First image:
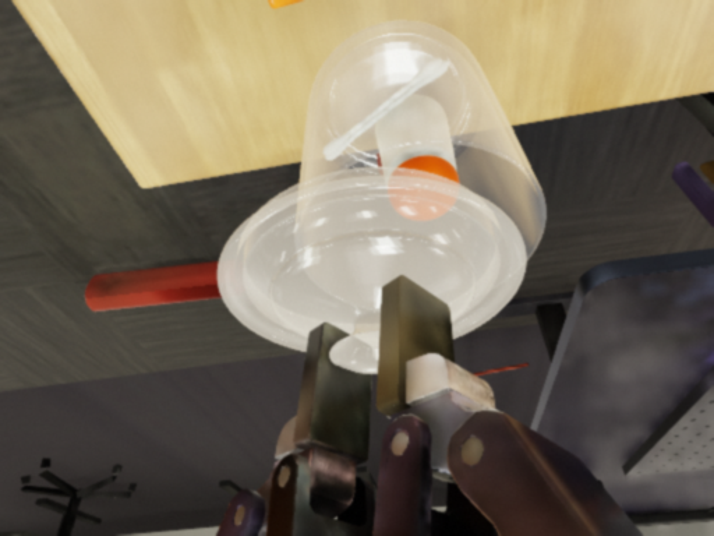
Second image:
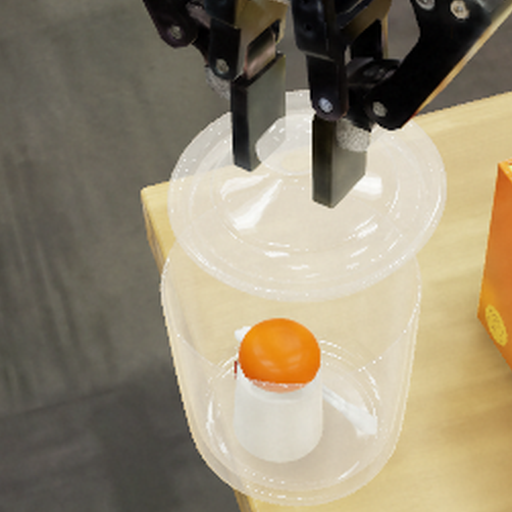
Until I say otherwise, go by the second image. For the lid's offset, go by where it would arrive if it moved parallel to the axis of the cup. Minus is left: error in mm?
6 mm
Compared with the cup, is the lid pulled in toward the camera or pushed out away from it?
Pushed out
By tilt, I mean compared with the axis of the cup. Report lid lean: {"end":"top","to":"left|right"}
{"end":"top","to":"left"}
